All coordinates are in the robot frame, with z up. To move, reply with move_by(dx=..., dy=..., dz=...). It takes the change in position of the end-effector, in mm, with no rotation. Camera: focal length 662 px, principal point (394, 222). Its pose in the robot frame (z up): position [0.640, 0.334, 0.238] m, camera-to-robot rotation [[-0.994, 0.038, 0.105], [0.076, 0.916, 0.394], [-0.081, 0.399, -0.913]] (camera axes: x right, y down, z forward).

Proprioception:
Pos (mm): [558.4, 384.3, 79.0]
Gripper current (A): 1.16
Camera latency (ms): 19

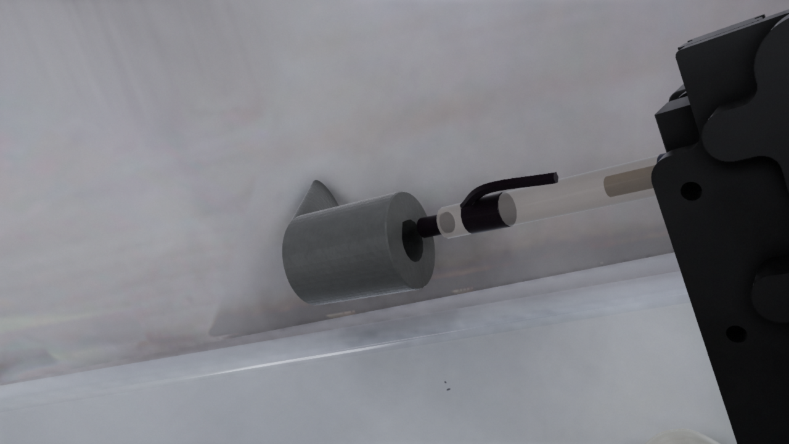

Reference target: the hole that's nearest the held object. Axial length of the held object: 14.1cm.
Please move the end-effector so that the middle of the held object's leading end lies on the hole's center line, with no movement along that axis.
move_by(dx=0.7, dy=1.9, dz=4.0)

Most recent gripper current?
1.16 A
